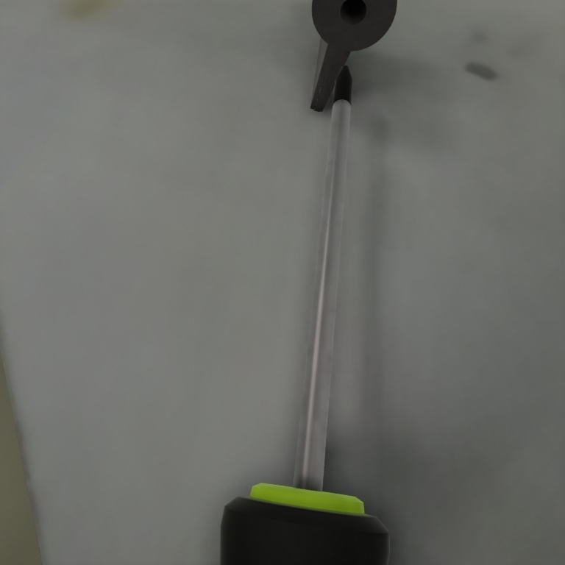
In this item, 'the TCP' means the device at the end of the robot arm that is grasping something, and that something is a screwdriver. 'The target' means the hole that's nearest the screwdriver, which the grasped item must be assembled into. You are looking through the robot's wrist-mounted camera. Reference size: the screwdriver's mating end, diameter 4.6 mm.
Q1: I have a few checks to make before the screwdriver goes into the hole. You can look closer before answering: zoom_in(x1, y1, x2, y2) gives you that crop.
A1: zoom_in(220, 0, 460, 240)
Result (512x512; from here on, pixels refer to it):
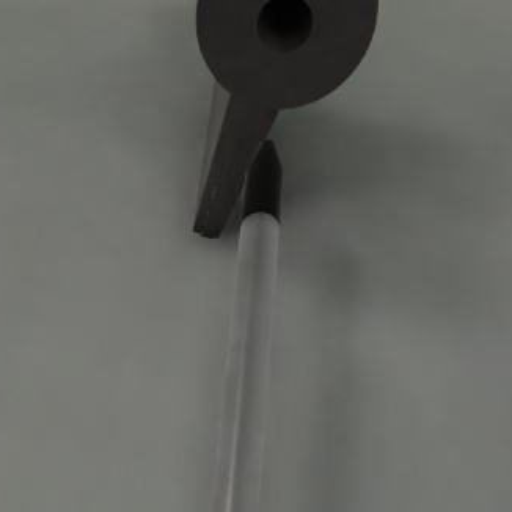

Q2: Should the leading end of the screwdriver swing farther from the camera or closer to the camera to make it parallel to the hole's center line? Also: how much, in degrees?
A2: closer, 1 degree

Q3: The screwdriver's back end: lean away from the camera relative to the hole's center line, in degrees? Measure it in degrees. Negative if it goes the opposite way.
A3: -1

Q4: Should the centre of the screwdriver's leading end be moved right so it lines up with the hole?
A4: yes

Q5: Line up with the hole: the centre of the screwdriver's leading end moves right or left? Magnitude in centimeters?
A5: right, 0.1 cm

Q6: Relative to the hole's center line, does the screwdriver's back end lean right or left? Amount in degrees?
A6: 0 degrees

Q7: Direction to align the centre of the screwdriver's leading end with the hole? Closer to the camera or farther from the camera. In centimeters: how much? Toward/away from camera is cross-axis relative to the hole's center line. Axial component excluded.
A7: closer, 0.7 cm

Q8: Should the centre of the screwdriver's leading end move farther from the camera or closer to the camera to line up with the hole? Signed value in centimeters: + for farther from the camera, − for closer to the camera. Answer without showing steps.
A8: -0.7
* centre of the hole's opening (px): (284, 24)
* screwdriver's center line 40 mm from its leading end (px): (244, 400)
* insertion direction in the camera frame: [0.13, -0.89, 0.43]
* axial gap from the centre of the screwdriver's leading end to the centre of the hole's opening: 1.2 cm
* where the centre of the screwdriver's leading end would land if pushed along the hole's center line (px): (273, 83)
